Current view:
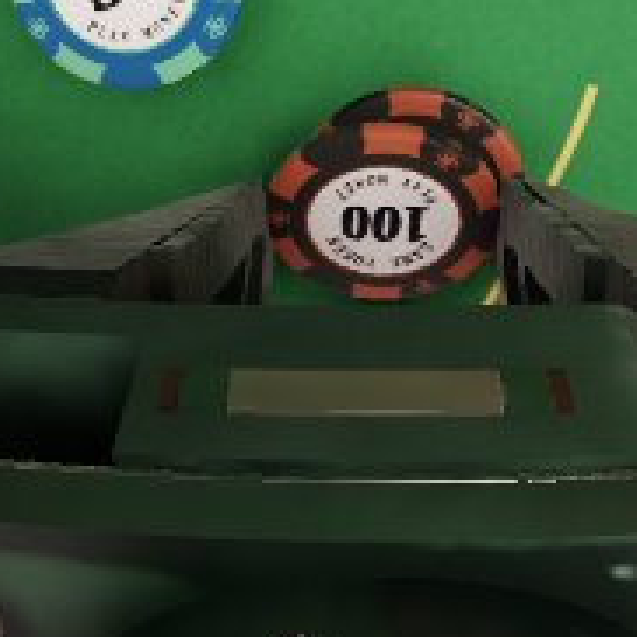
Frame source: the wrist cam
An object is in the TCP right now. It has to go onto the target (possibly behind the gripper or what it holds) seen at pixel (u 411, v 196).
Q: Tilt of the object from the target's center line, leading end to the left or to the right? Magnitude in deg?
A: 1° left
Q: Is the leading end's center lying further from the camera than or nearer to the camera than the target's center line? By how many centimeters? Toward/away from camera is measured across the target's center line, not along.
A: 0.01 cm nearer
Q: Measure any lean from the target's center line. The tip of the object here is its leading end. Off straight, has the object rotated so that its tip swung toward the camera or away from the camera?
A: Toward the camera
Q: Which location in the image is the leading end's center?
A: (384,210)
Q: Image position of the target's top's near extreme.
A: (415,91)
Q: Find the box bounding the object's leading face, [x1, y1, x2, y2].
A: [267, 119, 501, 286]
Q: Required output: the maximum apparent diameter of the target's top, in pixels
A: 228
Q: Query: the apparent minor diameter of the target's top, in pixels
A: 197
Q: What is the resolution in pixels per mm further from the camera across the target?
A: 5.0
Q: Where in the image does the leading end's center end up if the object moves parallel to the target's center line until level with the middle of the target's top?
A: (384,195)
